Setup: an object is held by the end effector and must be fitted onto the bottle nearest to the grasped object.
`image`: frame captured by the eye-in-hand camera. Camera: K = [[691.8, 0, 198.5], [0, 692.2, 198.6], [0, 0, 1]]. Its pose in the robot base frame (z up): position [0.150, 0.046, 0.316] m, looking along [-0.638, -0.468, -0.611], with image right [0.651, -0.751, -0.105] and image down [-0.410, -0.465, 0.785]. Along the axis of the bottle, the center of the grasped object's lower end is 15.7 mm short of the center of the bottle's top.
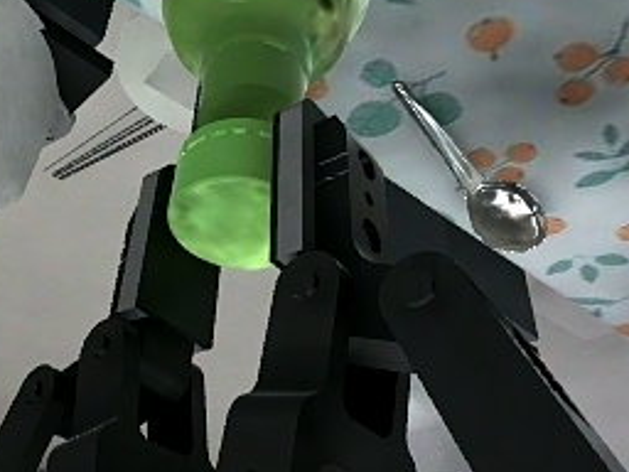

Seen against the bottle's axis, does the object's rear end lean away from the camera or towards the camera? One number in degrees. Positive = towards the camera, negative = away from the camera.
3
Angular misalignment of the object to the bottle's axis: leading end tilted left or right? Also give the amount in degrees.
2° right
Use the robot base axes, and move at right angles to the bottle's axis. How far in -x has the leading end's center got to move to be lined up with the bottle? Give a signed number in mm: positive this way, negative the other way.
1.5
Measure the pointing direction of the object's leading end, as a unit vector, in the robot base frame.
[-0.01, -0.06, -1.00]
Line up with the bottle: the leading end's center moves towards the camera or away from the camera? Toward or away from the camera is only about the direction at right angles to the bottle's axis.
away
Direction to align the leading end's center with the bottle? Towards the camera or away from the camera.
away
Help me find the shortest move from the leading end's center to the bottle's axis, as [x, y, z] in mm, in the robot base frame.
[-1.5, -1.3, 0.0]
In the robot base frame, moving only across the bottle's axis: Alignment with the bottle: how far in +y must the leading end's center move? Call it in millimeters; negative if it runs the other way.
-1.3
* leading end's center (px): [246, 169]
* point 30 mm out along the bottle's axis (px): [241, 227]
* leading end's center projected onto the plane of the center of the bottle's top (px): [251, 117]
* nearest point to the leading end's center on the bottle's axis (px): [246, 175]
